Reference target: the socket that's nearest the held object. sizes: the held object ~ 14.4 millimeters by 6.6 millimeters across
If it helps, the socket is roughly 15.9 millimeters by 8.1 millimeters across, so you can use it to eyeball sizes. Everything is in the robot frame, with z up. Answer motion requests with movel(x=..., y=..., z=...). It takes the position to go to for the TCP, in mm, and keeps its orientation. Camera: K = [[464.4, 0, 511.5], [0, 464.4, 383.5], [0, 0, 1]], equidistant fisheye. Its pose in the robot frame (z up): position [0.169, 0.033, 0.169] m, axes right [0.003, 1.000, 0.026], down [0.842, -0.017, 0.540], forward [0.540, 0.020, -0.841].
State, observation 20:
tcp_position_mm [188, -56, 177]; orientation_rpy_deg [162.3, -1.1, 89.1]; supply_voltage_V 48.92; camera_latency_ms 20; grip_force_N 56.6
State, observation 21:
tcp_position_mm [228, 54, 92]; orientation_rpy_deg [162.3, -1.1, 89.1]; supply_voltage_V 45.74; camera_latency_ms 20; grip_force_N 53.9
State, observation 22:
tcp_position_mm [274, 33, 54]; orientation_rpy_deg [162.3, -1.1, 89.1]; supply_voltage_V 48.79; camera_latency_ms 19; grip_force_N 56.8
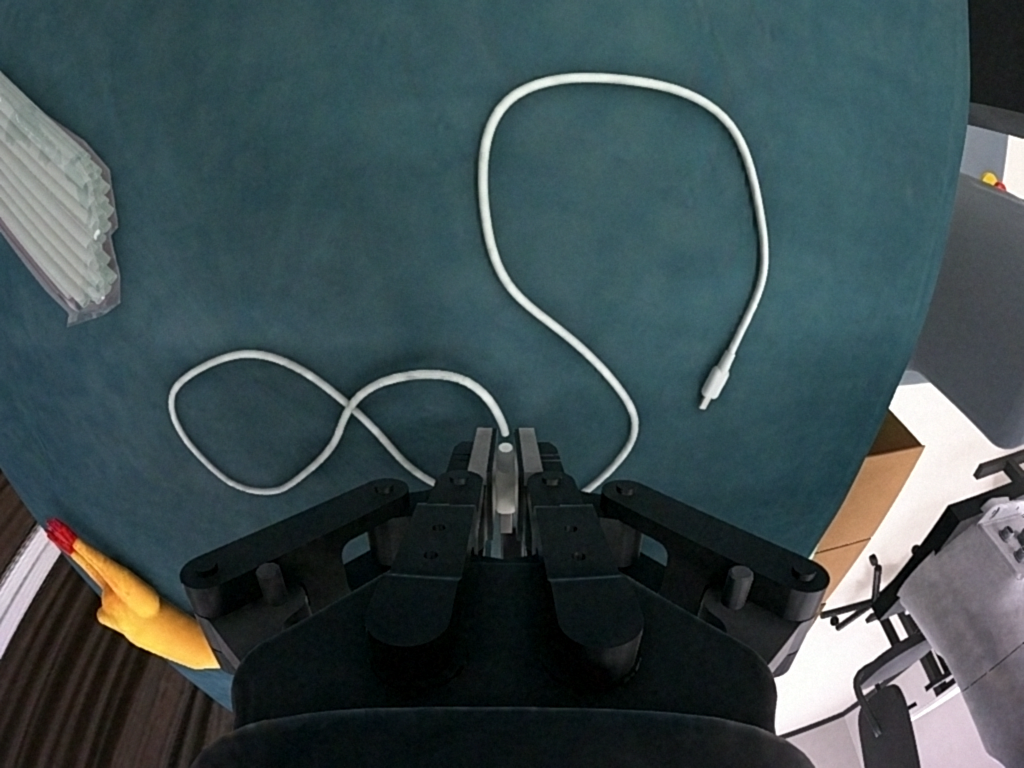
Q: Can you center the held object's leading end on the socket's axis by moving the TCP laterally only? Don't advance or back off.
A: movel(x=274, y=36, z=54)
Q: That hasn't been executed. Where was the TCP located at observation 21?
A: [228, 54, 92]
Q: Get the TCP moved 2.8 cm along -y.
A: movel(x=274, y=5, z=54)
